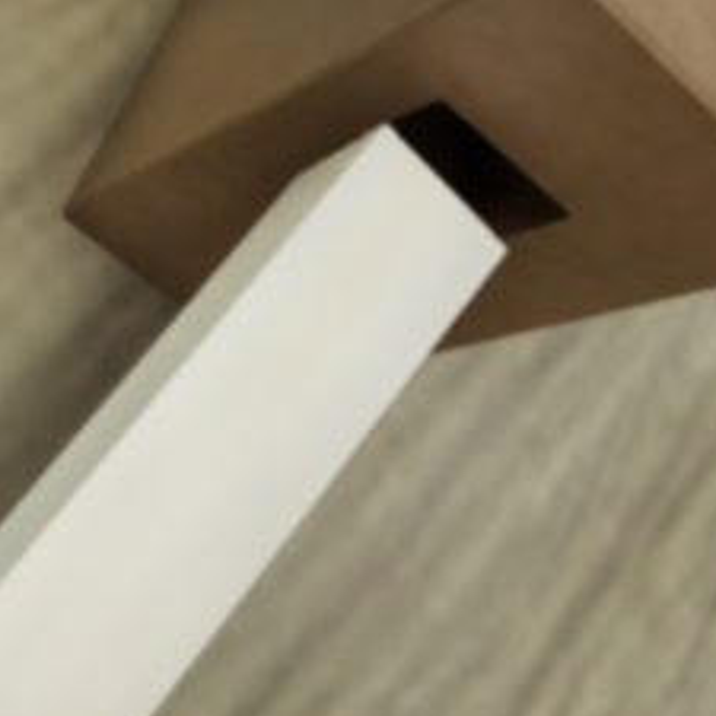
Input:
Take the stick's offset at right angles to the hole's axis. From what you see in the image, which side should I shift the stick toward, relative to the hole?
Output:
The right
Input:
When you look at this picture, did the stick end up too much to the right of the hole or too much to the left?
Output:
left
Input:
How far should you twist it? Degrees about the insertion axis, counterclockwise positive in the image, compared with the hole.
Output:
-7.1
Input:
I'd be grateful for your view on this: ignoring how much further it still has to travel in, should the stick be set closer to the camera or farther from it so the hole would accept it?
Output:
farther
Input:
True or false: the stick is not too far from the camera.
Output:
True
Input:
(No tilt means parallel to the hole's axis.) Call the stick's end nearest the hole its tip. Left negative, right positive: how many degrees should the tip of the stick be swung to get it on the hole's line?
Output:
-12.5°
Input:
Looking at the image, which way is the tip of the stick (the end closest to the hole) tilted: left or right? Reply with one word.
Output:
right
